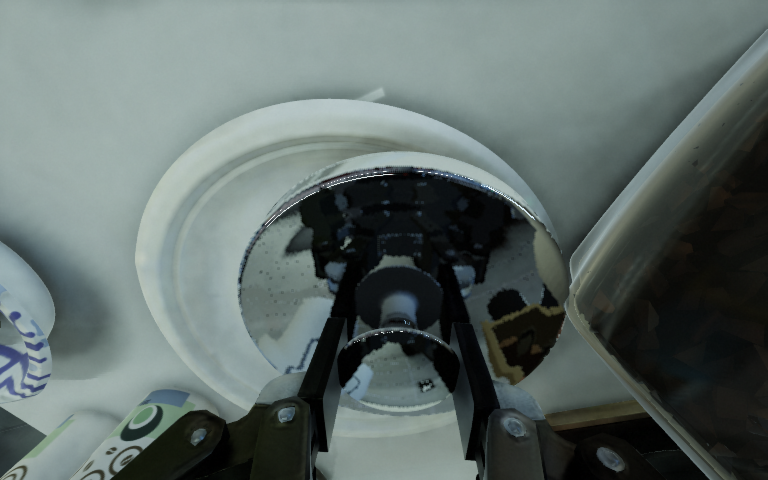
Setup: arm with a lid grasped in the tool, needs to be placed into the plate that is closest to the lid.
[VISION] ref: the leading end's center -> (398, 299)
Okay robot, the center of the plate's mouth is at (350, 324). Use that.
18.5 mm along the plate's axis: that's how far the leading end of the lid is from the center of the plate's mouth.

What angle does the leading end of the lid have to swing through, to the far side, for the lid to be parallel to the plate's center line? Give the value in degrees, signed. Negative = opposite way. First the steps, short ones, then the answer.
Leading end at (398, 299)
30 mm back along its center line: (397, 355)
If it were straight, that would be at (398, 354)
The difference has a component of 1.2 px to the far side
At about 1.94 px/mm, that's 1.2 / 1.94 = 0.6 mm
Its tail end leans asin(0.6 / 30) = 1° that way, so its leading end points to the near side
Final answer: 1
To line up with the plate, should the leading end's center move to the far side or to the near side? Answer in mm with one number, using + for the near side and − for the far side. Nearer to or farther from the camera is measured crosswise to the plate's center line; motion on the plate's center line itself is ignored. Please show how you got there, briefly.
Leading end at (398, 299), plate at (350, 324)
Gap along the axis ≈ 18.5 mm
Pushed straight in, it lands at (398, 274)
Its miss has a component of 55.2 px to the near side
Scale that way ≈ 1.48 px/mm
Offset = 55.2 / 1.48 = 37.3 mm
Final answer: -37.3
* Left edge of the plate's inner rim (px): (166, 303)
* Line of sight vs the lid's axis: 41 degrees
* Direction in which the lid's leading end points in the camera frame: [0.05, -0.51, 0.86]
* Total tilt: 1 degree
